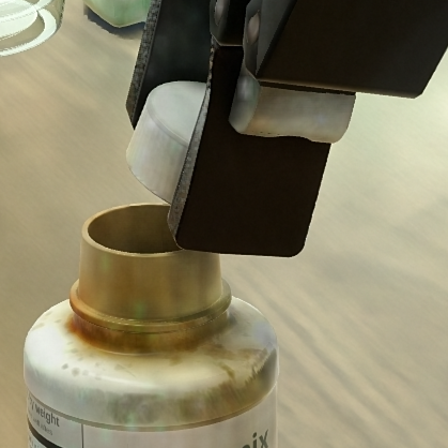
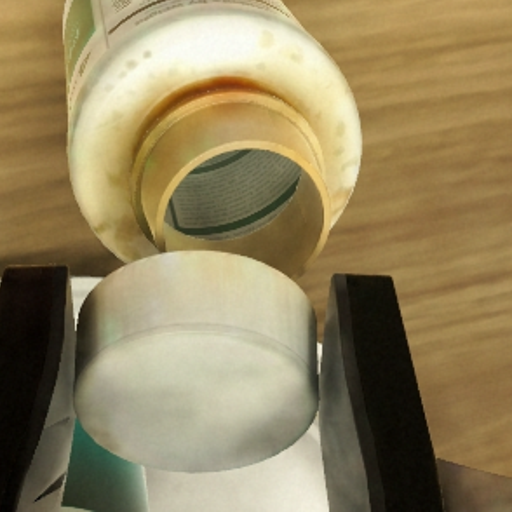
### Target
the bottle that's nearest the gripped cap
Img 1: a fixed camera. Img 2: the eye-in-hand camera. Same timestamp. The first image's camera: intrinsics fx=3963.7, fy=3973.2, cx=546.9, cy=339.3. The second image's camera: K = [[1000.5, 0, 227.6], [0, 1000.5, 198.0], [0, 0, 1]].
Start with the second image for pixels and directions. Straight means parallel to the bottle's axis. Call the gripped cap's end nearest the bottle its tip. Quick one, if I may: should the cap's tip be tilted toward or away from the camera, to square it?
Away
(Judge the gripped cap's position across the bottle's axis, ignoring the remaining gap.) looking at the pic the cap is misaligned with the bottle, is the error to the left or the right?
to the left
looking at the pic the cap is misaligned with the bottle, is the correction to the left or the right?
to the right
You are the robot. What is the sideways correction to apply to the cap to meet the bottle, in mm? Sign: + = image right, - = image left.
+9.1 mm
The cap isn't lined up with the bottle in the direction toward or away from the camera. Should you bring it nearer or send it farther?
Nearer
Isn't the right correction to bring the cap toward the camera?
Yes
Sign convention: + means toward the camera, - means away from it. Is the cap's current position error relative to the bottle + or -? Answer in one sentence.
The error is -.
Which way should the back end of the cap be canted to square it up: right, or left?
It should be canted right.
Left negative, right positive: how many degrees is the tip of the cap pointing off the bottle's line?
12°
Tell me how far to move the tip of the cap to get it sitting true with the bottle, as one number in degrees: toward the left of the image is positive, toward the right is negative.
12°
